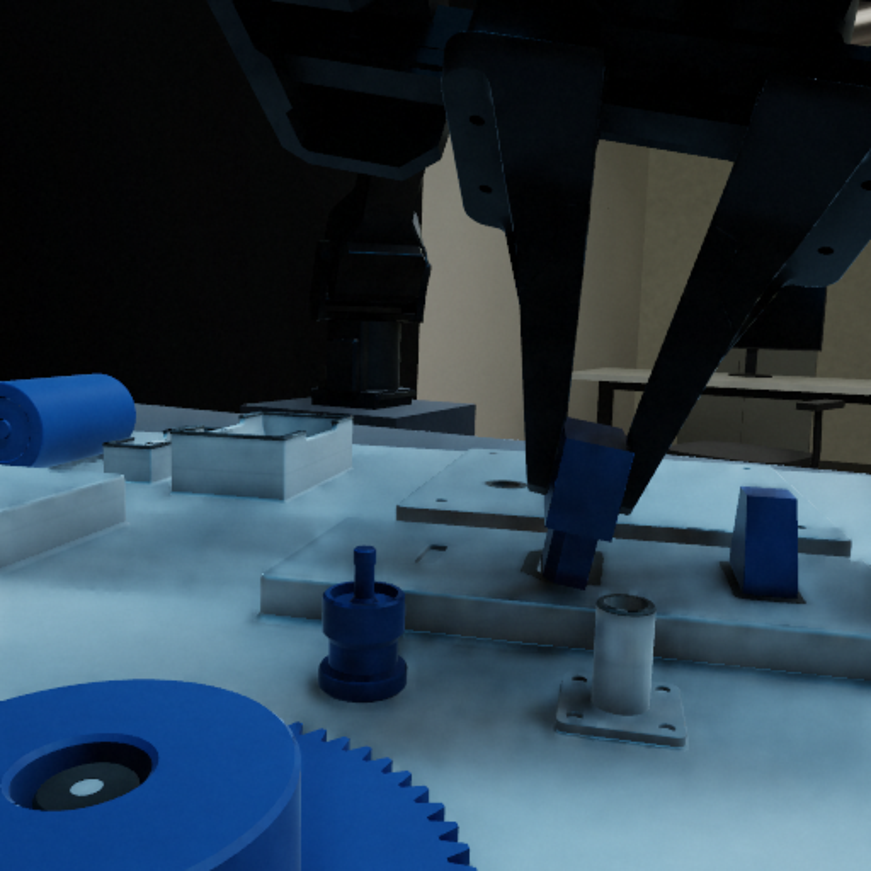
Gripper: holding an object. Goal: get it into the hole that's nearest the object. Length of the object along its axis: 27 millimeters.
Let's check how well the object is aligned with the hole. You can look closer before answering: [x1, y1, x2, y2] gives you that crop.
[350, 370, 690, 710]
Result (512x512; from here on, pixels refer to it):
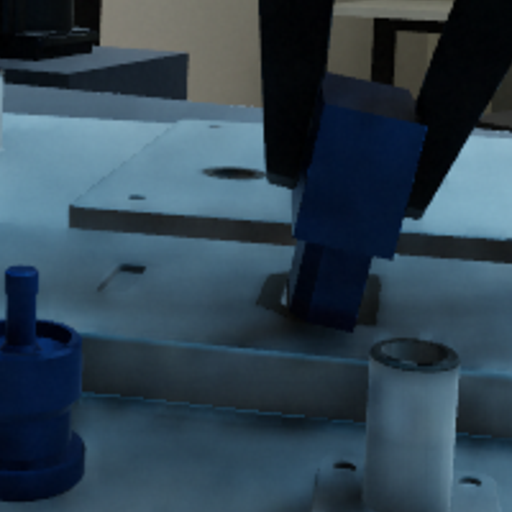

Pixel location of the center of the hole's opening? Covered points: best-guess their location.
(320, 293)

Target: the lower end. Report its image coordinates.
(319, 300)

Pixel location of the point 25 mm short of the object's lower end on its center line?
(366, 109)

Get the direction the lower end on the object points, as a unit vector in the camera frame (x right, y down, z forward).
[-0.19, 0.96, 0.22]

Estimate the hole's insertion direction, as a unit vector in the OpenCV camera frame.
[-0.03, 0.99, 0.13]

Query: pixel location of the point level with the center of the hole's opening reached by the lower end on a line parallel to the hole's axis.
(318, 316)

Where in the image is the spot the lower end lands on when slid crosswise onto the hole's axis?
(321, 278)

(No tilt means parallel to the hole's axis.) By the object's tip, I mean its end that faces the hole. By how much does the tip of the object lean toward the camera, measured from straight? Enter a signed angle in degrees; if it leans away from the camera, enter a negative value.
-4°

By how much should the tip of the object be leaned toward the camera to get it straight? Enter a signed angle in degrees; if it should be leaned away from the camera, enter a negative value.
4°

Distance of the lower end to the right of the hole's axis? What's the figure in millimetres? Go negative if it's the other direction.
-0.1

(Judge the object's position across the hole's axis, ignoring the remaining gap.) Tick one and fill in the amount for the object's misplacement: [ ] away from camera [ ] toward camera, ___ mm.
Toward camera, 10.2 mm

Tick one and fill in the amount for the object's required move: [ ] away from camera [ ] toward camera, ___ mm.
Away from camera, 10.2 mm

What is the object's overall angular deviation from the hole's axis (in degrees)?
11°
